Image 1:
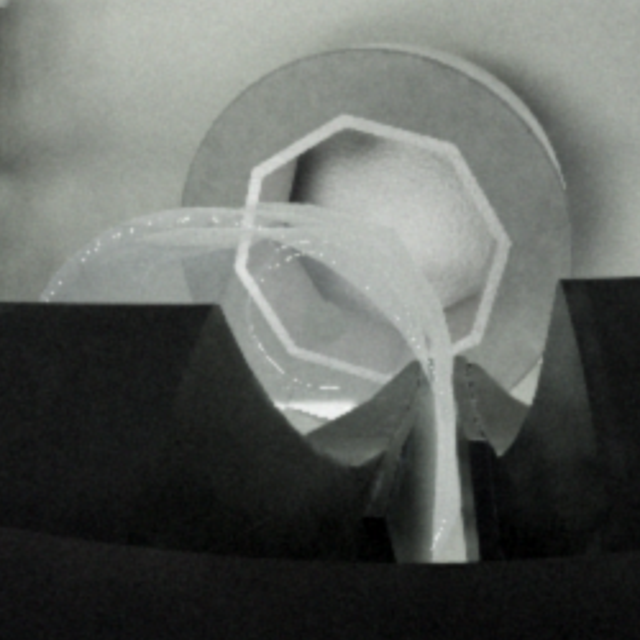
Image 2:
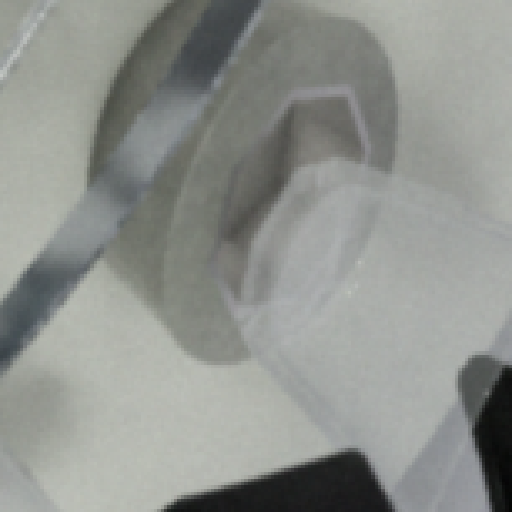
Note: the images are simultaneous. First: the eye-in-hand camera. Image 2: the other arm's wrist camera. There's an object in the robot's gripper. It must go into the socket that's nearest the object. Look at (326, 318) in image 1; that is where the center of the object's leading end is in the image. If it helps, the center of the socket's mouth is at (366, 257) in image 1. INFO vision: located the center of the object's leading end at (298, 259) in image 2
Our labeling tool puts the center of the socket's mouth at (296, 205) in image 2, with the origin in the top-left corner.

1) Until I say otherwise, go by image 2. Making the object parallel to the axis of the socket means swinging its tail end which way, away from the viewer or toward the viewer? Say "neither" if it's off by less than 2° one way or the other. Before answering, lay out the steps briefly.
If it were straight, the object would be seen about 59° from end-on
It's seen about 62° from end-on
Its tail end leans 62 - 59 = 3° away from the viewer, so its leading end points toward the viewer
=> Toward
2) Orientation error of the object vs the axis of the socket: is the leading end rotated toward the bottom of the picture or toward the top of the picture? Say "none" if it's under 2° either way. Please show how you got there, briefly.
Leading end at (298, 259)
30 mm back along its center line: (367, 304)
If it were straight, that would be at (359, 315)
The difference has a component of 13.3 px toward the top of the picture
At about 3.45 px/mm, that's 13.3 / 3.45 = 3.9 mm
Its tail end leans asin(3.9 / 30) = 7° that way, so its leading end points toward the bottom of the picture
=> Down
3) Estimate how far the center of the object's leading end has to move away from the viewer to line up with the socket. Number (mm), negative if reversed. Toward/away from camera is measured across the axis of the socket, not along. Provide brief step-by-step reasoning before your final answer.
Image 2: leading end at (298, 259), socket at (296, 205)
Image 1: leading end at (326, 318), socket at (366, 257)
Let g be the gap along the axis, d the offset away from image 2's camera, and s the offset downward in image 2
s ≈ 13.2 mm
In image 2 it looks 9.2 mm out along the axis: 0.85 g + 0.53 d - 0.01 s = 9.2
In image 1 it looks -0.1 mm across the axis (right is positive): 0.82 d + 0.57 s = -0.1
Solving: g = 16.8 mm, d = -9.3 mm
=> 9.3
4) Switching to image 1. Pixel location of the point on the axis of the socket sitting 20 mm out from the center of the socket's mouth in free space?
(352, 279)
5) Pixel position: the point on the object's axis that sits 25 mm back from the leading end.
(305, 345)
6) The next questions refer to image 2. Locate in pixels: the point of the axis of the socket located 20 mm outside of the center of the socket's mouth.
(336, 237)
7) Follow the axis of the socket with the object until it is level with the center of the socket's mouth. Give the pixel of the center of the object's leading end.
(265, 231)
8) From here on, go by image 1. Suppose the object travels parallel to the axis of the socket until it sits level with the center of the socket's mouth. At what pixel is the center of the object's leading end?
(340, 297)
